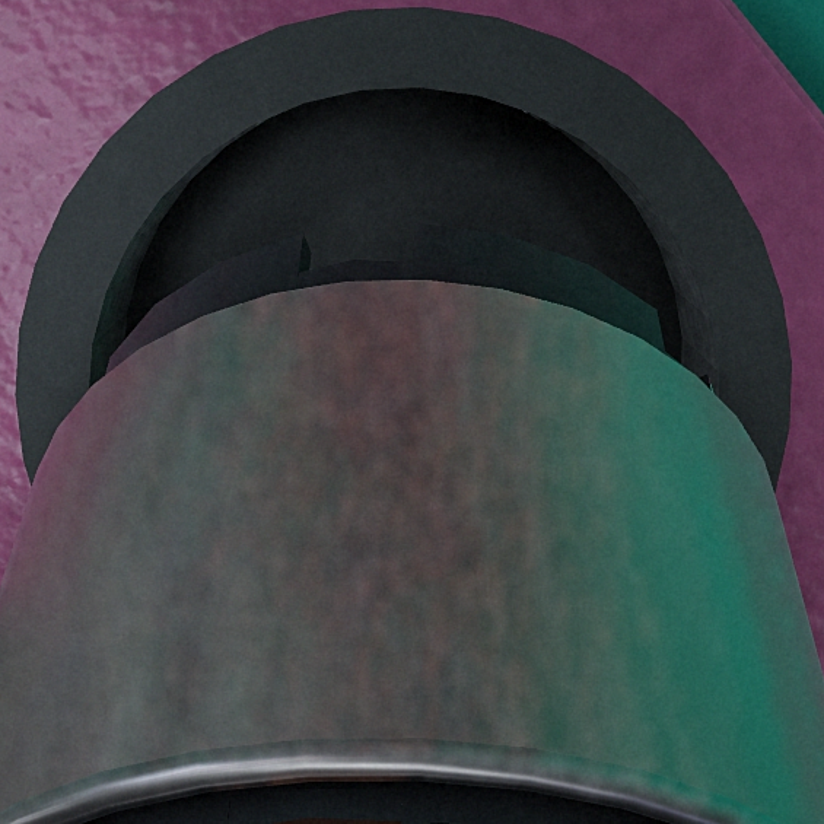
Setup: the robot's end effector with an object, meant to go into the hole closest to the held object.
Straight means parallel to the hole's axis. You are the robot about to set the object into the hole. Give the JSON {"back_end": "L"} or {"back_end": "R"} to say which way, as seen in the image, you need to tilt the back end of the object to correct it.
{"back_end": "R"}
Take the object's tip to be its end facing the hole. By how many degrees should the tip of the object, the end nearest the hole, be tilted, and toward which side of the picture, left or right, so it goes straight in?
2.0° to the left
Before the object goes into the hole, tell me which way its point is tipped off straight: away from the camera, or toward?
Toward
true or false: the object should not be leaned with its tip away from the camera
false
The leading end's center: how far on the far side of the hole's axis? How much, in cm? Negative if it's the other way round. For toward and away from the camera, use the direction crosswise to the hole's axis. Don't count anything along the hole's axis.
0.03
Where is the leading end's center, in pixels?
(405, 484)
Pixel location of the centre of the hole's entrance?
(404, 411)
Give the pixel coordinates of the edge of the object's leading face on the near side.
(391, 222)
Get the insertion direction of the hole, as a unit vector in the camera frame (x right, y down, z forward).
[-0.01, -0.26, 0.97]
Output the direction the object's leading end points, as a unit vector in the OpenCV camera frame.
[0.02, -0.68, 0.73]
